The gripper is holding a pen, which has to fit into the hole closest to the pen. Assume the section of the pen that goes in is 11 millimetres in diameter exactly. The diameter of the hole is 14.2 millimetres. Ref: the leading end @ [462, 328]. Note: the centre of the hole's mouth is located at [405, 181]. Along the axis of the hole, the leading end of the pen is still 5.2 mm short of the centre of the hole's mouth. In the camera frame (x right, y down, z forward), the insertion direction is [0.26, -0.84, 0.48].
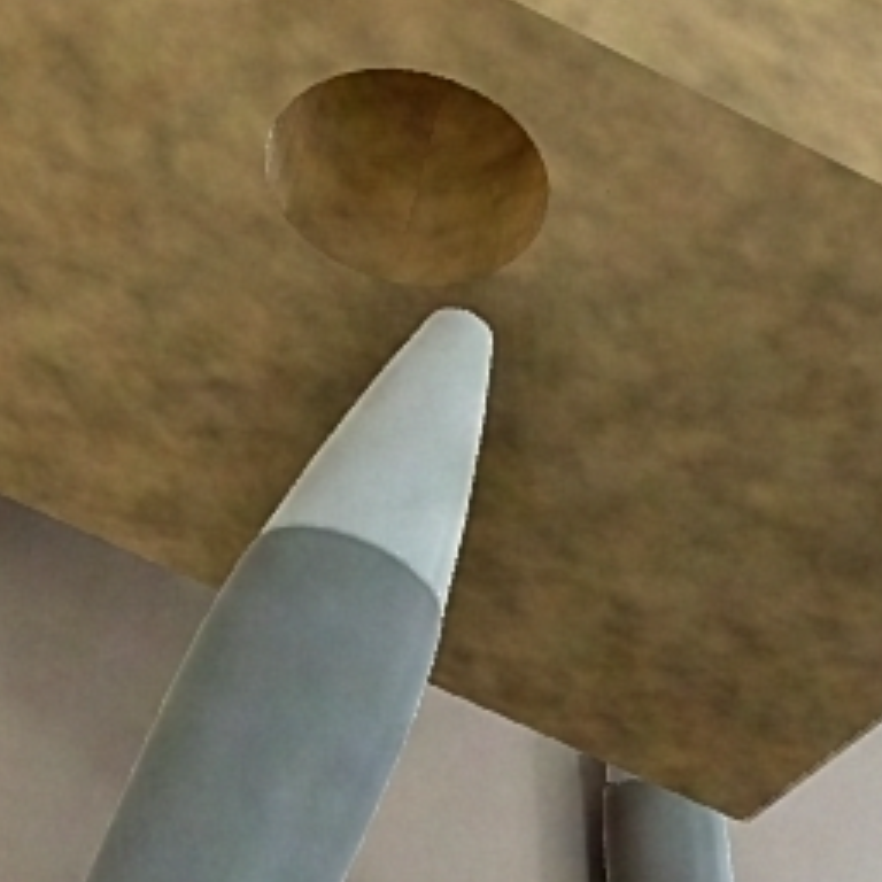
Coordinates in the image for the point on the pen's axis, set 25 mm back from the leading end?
[270, 751]

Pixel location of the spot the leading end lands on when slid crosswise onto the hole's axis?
[384, 257]

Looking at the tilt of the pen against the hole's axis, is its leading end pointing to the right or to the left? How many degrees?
Right, 8°

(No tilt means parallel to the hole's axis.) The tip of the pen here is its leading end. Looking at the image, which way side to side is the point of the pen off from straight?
Right

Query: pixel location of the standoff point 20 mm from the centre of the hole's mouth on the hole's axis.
[316, 494]

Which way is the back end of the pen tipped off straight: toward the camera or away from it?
The back end is tipped away from the camera.

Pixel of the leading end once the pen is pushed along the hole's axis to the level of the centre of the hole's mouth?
[481, 252]

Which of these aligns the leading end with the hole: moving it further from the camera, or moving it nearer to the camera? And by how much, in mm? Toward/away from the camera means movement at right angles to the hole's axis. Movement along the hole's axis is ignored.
Nearer, 3.4 mm

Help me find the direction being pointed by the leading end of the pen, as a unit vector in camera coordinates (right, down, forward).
[0.40, -0.85, 0.34]

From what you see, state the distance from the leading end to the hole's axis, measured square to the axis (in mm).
5.7 mm
